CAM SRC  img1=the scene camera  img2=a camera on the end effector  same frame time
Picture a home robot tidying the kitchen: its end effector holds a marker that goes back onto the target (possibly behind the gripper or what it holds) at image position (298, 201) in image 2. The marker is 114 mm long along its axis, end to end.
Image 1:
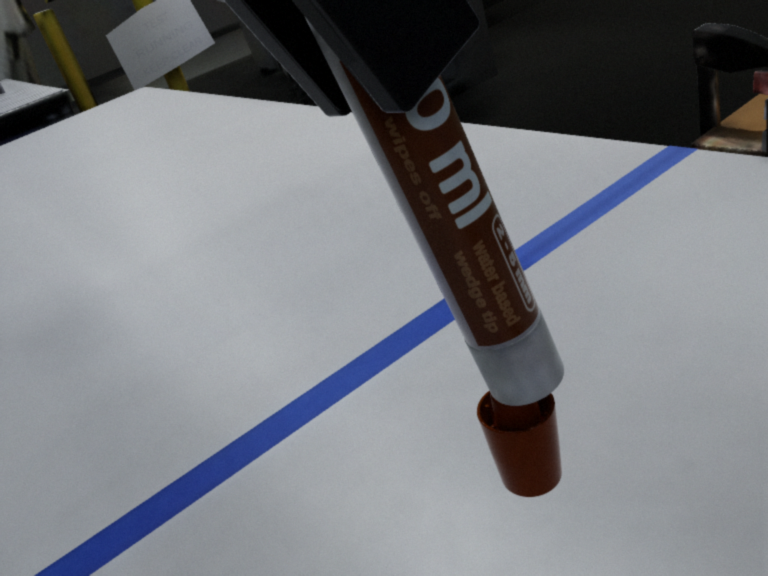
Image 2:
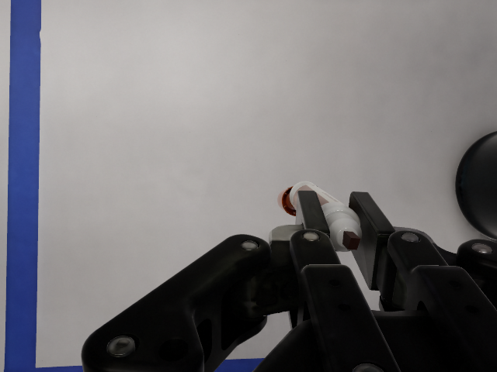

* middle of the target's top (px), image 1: x=510, y=388
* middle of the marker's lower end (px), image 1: x=526, y=378
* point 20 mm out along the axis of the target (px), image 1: x=493, y=317
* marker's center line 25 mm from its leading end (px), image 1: x=486, y=291
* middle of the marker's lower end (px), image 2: x=304, y=196
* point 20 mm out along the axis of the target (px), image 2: x=307, y=202
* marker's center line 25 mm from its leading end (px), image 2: x=311, y=202
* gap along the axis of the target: 2.2 mm
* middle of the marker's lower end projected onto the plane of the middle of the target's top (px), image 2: x=303, y=196
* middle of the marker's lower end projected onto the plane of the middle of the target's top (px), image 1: x=528, y=385
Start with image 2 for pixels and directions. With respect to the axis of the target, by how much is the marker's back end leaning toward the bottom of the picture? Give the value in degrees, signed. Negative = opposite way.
6.9
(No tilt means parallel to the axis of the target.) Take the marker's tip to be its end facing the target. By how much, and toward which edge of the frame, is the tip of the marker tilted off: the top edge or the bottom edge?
6.9° toward the top edge
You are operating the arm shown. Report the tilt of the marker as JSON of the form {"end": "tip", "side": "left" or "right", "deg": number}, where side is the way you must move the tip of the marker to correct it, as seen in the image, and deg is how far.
{"end": "tip", "side": "left", "deg": 6.4}
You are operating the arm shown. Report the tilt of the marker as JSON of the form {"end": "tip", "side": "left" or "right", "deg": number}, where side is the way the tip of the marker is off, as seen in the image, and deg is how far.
{"end": "tip", "side": "right", "deg": 6.4}
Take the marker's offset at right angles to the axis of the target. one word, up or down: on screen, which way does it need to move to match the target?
down
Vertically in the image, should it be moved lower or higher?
Lower
